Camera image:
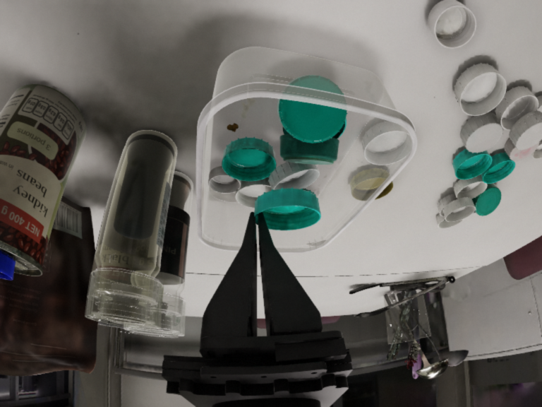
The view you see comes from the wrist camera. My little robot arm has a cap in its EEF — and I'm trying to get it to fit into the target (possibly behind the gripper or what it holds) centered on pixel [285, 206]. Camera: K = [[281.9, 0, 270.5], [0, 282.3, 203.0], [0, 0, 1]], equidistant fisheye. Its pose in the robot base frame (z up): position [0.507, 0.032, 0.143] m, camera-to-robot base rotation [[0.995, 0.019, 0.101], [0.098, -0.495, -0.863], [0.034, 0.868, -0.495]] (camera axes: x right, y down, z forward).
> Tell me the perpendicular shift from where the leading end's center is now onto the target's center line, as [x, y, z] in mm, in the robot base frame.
[1.9, -16.0, 0.0]
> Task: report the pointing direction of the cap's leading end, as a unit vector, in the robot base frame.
[0.00, 0.09, -1.00]
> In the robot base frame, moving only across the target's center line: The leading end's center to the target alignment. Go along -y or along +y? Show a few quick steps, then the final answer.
Move right ≈ -0.9 mm, along [0.98, 0.18, 0.00]
Move farther from the camera ≈ 16.1 mm, along [0.18, -0.98, 0.00]
y: -0.9 × 0.18 + 16.1 × -0.98 = -15.9 mm
Final answer: -y
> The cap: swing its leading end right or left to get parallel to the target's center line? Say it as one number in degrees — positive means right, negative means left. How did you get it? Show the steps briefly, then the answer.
Leading end at [286, 201]
10 mm back along its center line: [287, 216]
If it were straight, that would be at [287, 215]
The difference has a component of 0.3 px left
At about 1.65 px/mm, that's 0.3 / 1.65 = 0.2 mm
Its rear end leans asin(0.2 / 10) = 1° that way, so its leading end points right
Final answer: -1
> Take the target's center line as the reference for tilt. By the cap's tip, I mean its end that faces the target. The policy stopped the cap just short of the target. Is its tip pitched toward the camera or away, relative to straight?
Its tip is pitched toward the camera.
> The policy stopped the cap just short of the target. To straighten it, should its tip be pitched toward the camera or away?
Its tip should be pitched away from the camera.
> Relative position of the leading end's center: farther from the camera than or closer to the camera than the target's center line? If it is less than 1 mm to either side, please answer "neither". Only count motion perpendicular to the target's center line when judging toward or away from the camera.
closer
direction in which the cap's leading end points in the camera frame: [-0.02, -0.91, 0.41]
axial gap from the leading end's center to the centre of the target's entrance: 5.2 mm
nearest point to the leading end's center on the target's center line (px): [285, 213]
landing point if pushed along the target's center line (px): [286, 194]
